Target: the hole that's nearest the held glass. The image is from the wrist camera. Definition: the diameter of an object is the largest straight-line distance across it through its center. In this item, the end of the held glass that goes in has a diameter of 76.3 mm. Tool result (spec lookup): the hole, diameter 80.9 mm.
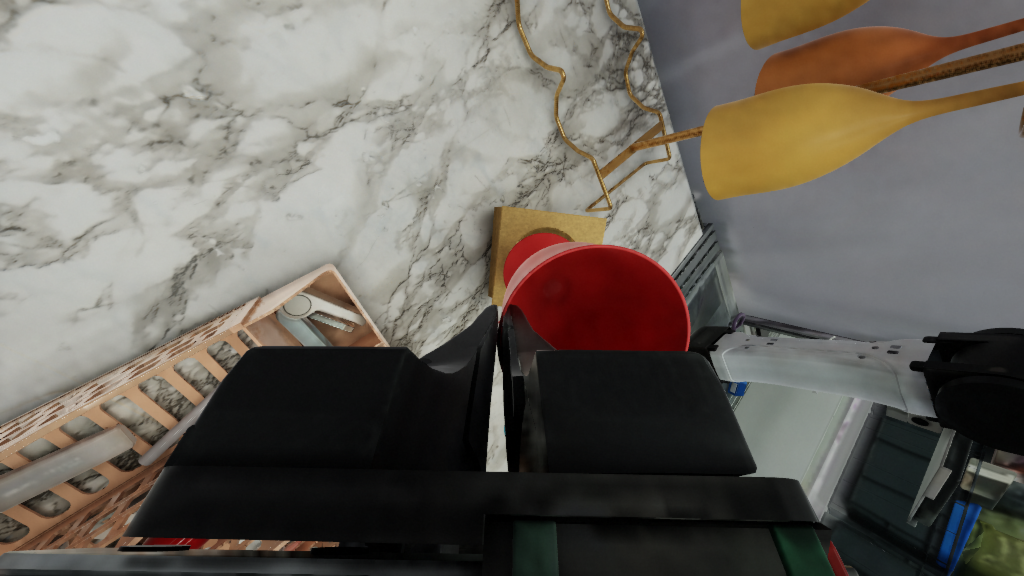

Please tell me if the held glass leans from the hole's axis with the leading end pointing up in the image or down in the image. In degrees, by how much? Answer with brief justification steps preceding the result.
Leading end at [543, 273]
50 mm back along its center line: [551, 284]
If it were straight, that would be at [551, 284]
The difference has a component of 0.1 px down in the image
At about 1.23 px/mm, that's 0.1 / 1.23 = 0.1 mm
Its tail end leans asin(0.1 / 50) = 0° that way
So: 0 deg
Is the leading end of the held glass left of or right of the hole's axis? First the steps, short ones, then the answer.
Leading end at [543, 273], hole at [545, 264]
Gap along the axis ≈ 53.3 mm
Pushed straight in, it lands at [537, 264]
Its miss has a component of 8.6 px left
Scale that way ≈ 0.89 px/mm
Offset = 8.6 / 0.89 = 9.7 mm
So: Left
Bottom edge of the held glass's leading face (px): [542, 311]
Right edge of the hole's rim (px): [581, 263]
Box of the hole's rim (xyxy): [509, 227, 581, 298]
